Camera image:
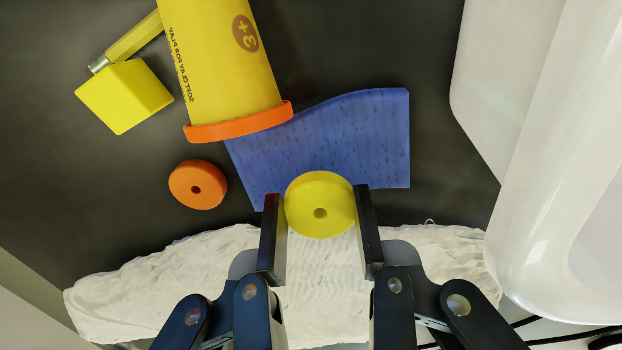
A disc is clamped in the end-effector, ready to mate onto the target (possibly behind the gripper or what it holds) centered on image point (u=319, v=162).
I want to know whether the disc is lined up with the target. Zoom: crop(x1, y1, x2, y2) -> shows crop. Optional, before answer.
crop(110, 0, 460, 350)
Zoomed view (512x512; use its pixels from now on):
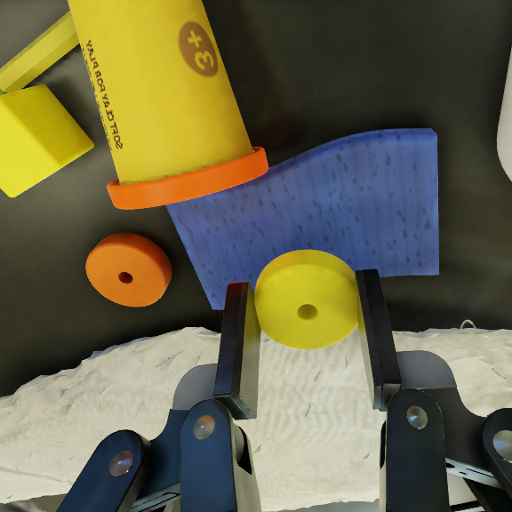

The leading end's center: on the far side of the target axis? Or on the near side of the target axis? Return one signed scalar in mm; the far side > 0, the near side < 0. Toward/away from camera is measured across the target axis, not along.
4.6
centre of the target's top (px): (306, 237)
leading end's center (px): (307, 291)
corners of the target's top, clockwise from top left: (152, 196), (436, 122), (446, 274), (216, 318)
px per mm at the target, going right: 2.4
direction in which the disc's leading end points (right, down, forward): [0.02, -0.54, 0.84]
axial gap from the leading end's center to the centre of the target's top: 29.8 mm
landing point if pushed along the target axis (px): (307, 247)
